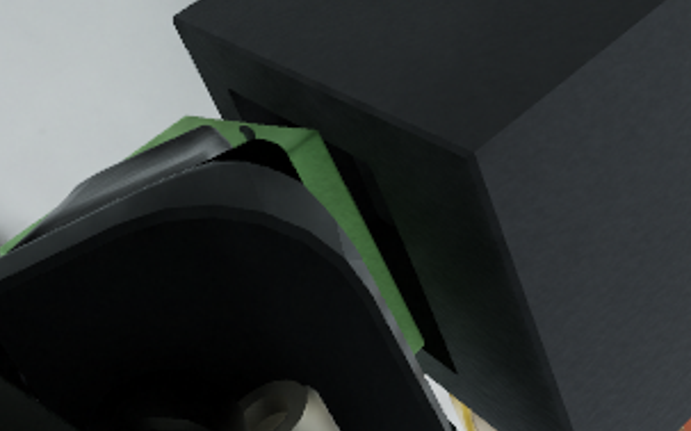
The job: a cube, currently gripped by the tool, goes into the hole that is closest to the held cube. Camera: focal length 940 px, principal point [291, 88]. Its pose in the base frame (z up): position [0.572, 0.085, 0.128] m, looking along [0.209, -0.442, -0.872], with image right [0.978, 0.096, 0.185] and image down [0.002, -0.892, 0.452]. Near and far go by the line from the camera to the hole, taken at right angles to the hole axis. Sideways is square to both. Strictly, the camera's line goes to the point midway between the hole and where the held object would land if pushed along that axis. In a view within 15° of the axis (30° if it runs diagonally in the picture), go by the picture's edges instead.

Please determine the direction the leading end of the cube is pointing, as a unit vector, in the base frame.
[0.78, 0.35, -0.52]
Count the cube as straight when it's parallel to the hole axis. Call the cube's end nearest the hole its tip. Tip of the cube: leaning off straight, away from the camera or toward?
Away
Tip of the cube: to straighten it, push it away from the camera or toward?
Toward
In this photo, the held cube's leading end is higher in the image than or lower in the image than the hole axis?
higher
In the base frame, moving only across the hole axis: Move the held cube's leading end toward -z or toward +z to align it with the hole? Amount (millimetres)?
+z, 2.2 mm
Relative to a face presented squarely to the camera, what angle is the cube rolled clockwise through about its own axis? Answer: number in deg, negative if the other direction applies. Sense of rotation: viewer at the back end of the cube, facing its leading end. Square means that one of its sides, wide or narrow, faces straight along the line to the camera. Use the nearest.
+29
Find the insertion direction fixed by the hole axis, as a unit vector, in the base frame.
[0.82, 0.42, -0.38]
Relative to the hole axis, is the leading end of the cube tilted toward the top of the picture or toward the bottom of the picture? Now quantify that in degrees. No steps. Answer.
up, 3°
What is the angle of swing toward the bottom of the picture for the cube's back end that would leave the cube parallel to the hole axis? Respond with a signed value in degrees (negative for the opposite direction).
-3
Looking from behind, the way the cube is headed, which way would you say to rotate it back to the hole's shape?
Clockwise.
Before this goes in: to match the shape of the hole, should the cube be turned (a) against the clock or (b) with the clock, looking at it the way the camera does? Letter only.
b
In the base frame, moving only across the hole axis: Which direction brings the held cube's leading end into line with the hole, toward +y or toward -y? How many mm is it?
-y, 2.0 mm
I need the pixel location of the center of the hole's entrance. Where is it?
[337, 225]
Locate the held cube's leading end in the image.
[301, 221]
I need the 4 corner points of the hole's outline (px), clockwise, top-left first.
[224, 85], [369, 164], [461, 379], [315, 268]
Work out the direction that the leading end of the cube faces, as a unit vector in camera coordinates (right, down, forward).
[0.70, -0.54, 0.46]
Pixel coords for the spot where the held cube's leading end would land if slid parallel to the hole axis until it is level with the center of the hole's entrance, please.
[322, 205]
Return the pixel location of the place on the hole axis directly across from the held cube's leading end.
[317, 241]
